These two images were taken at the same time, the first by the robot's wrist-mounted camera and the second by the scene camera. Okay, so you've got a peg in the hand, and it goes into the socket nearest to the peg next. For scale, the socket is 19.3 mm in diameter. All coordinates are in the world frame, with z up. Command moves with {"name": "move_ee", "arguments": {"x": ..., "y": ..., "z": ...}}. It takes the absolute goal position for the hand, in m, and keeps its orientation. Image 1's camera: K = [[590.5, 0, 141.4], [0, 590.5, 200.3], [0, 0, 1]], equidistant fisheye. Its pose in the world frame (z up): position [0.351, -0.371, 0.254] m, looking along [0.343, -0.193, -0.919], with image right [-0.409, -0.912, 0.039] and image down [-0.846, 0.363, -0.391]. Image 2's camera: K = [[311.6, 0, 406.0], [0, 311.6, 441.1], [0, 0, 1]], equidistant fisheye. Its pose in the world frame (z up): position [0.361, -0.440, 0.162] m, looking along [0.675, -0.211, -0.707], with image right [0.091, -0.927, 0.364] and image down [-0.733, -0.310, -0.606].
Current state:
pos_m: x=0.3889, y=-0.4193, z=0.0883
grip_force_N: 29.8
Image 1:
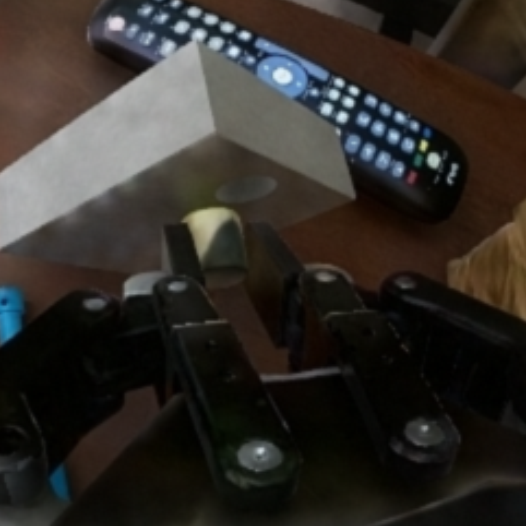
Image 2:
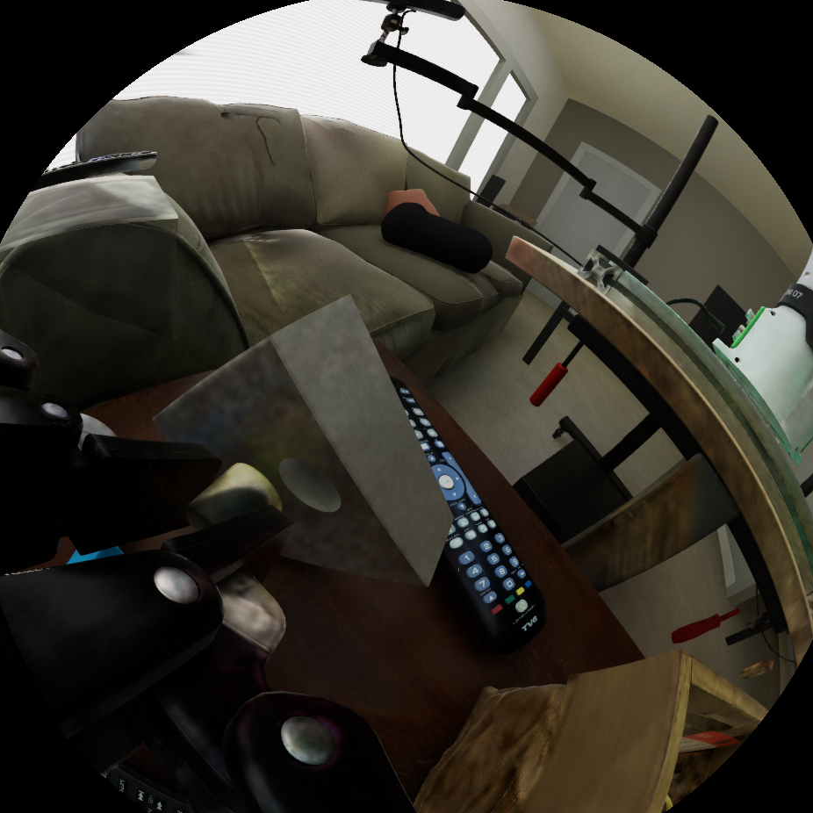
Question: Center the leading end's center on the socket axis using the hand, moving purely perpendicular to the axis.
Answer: {"name": "move_ee", "arguments": {"x": 0.3854, "y": -0.4306, "z": 0.0935}}
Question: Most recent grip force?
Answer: 29.8 N
